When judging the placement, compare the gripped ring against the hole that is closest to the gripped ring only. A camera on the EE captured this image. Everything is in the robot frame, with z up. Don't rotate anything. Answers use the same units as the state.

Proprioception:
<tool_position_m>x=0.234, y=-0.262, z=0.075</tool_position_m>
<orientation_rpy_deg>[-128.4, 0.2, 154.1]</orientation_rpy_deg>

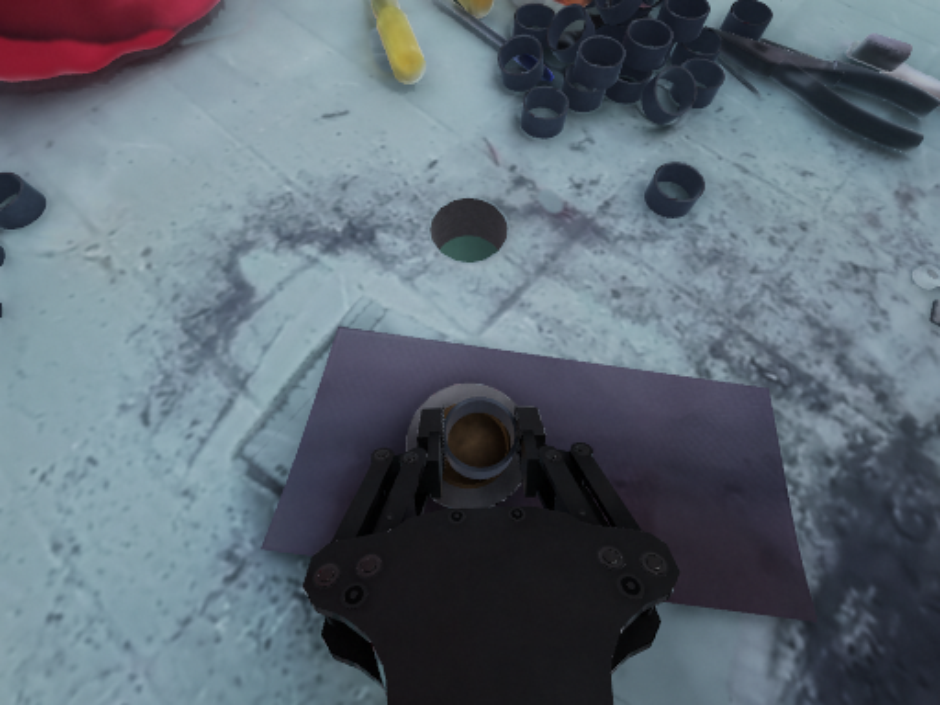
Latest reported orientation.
[-128.4, 0.2, 154.1]
